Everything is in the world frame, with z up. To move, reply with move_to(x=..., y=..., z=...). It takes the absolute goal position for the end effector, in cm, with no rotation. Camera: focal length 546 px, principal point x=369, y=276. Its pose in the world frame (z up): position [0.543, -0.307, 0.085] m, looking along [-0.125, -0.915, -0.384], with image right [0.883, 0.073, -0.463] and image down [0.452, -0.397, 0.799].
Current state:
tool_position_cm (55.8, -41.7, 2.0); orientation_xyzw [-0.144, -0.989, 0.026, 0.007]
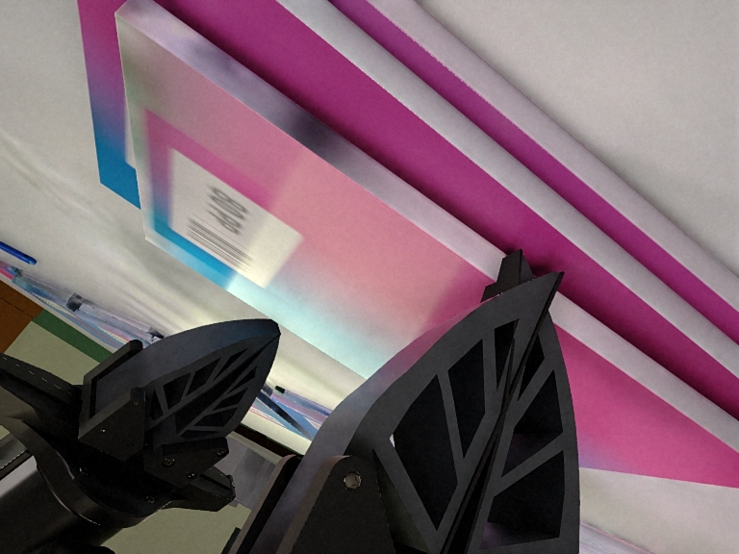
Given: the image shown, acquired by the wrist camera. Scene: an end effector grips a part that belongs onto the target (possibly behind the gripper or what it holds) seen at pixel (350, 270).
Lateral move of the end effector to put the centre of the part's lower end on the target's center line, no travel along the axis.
move_to(x=54.0, y=-40.2, z=2.0)
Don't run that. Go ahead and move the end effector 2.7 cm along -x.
move_to(x=53.1, y=-41.7, z=2.0)
